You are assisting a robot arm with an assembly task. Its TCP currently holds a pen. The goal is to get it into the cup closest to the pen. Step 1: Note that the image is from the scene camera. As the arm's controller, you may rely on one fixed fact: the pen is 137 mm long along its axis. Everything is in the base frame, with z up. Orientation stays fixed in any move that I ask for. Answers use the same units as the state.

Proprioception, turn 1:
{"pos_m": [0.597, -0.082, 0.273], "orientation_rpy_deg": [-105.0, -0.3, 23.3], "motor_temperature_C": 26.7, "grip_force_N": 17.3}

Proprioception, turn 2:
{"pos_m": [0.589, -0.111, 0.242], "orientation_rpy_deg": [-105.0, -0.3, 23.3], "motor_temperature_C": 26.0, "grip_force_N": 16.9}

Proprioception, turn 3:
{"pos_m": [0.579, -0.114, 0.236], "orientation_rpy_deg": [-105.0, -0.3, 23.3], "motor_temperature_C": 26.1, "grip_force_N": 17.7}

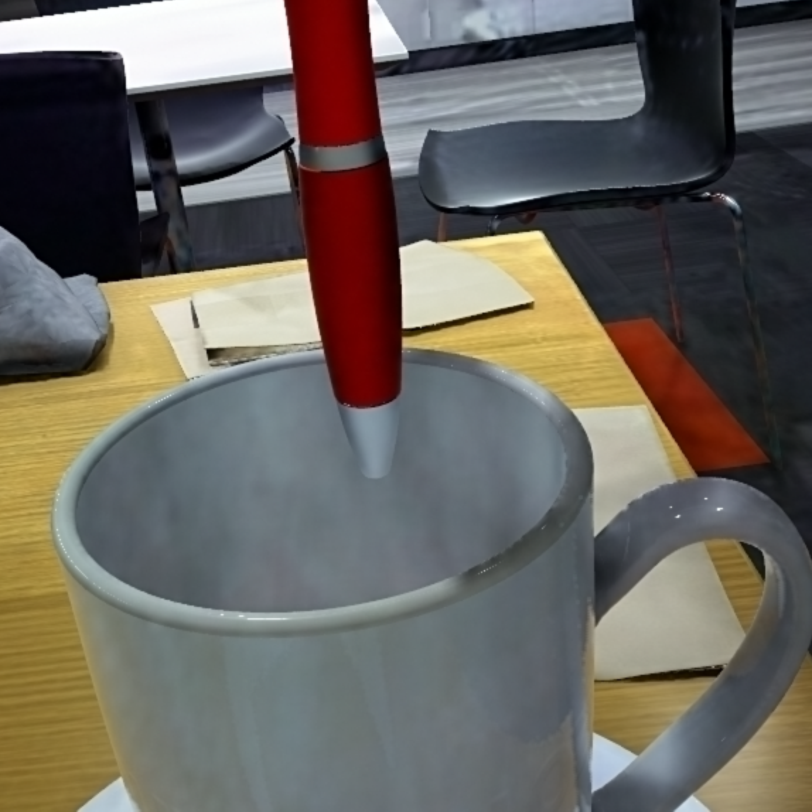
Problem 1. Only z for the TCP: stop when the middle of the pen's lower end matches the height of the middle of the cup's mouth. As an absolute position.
[0.579, -0.114, 0.234]
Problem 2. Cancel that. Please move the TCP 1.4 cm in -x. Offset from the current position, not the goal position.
[-0.014, 0.000, 0.000]
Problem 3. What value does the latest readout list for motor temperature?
26.1 C
